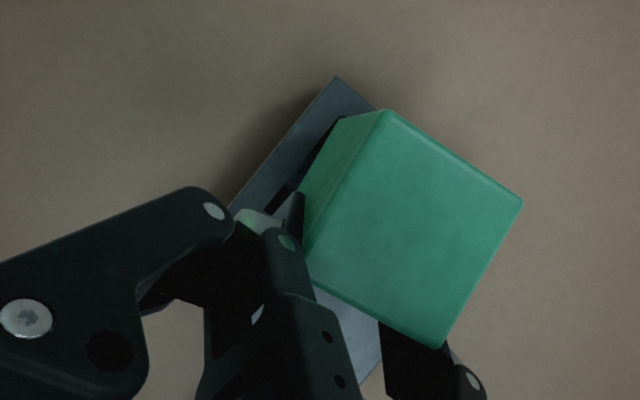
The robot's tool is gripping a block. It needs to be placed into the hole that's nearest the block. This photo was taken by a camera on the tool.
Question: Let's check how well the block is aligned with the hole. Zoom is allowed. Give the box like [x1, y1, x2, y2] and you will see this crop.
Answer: [160, 0, 520, 360]
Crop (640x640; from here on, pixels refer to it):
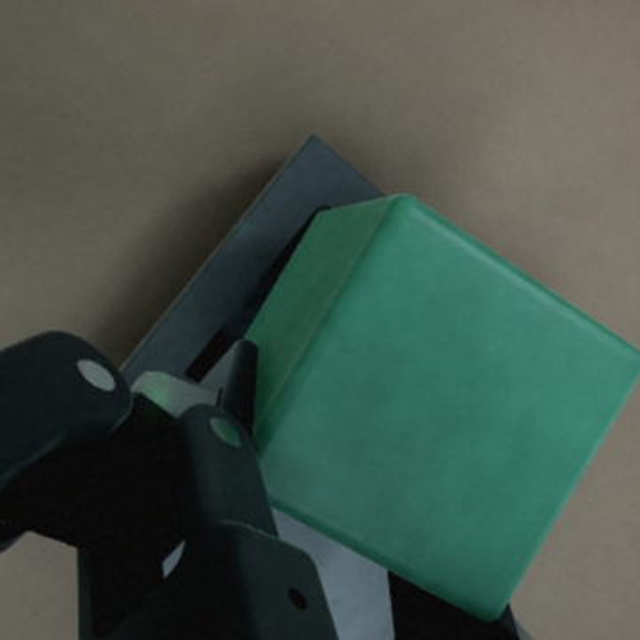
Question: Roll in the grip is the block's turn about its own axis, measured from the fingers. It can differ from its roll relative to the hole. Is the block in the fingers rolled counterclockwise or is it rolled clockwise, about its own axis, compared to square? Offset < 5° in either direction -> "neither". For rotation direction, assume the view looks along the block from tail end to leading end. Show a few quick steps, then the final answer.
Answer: Across its leading end, its midline runs from [295, 476] to [415, 272]
Square in the fingers, that would run from [283, 468] to [427, 280]
So it's rolled about 7° counterclockwise
=> Counterclockwise
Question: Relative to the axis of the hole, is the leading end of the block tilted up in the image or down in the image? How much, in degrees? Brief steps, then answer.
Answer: Leading end at [355, 374]
30 mm back along its center line: [406, 397]
If it were straight, that would be at [391, 398]
The difference has a component of 0.1 px up in the image
At about 5.7 px/mm, that's 0.1 / 5.7 = 0.0 mm
Its tail end leans asin(0.0 / 30) = 0° that way
=> 0°
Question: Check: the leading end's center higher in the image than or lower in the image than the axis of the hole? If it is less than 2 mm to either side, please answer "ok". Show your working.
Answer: Leading end at [355, 374], hole at [337, 363]
Gap along the axis ≈ 10.5 mm
Pushed straight in, it lands at [346, 367]
Its miss has a component of 4.2 px down in the image
Scale that way ≈ 4.48 px/mm
Offset = 4.2 / 4.48 = 0.9 mm
=> ok
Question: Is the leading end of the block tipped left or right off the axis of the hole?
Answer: Left
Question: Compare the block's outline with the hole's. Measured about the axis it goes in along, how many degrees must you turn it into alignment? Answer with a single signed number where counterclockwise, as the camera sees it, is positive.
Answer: -8 degrees
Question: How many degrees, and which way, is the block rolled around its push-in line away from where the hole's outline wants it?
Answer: 8° counterclockwise.
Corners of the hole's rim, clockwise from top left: [322, 200], [492, 345], [352, 518], [176, 382]
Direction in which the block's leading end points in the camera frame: [-0.21, -0.11, 0.97]
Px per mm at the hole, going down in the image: 4.5
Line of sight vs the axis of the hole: 13°
